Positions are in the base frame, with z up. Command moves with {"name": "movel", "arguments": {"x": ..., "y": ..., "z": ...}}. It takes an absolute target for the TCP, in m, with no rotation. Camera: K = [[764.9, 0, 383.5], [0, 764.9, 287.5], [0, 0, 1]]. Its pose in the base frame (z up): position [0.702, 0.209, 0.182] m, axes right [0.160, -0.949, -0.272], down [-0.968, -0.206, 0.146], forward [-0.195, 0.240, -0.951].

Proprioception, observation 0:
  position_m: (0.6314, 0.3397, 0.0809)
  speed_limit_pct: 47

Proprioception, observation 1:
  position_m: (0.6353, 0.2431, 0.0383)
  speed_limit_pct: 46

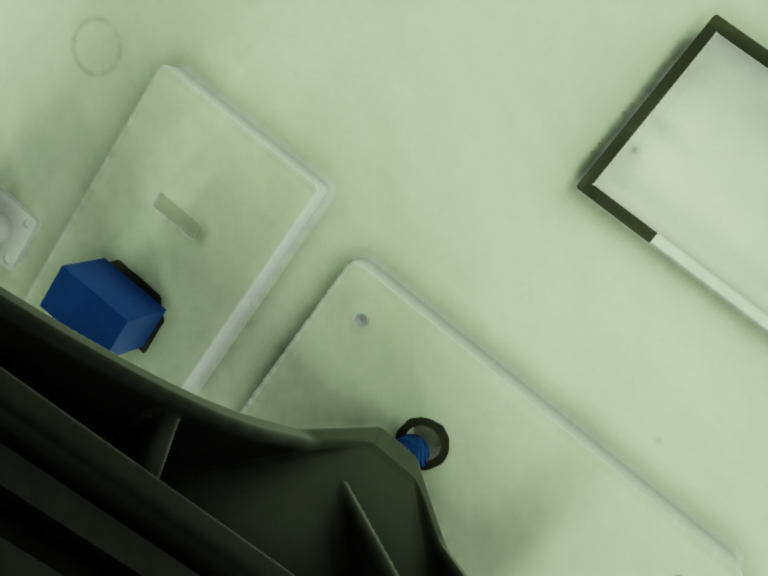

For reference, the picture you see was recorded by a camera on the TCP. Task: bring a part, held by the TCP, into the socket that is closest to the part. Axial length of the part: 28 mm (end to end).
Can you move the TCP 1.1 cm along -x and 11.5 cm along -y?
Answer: {"name": "movel", "arguments": {"x": 0.6243, "y": 0.1281, "z": 0.0383}}
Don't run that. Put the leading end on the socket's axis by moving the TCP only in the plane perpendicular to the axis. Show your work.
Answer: Now at (0.6353, 0.2431, 0.0383)
Move by (0.0020, -0.0017, 0.0000)
x: 0.6353 + 0.0020 = 0.6373
y: 0.2431 - 0.0017 = 0.2414
z: 0.0383 + 0.0000 = 0.0383
Final answer: {"name": "movel", "arguments": {"x": 0.6373, "y": 0.2414, "z": 0.0383}}
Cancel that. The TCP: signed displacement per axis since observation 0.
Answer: (0.0039, -0.0966, -0.0426)
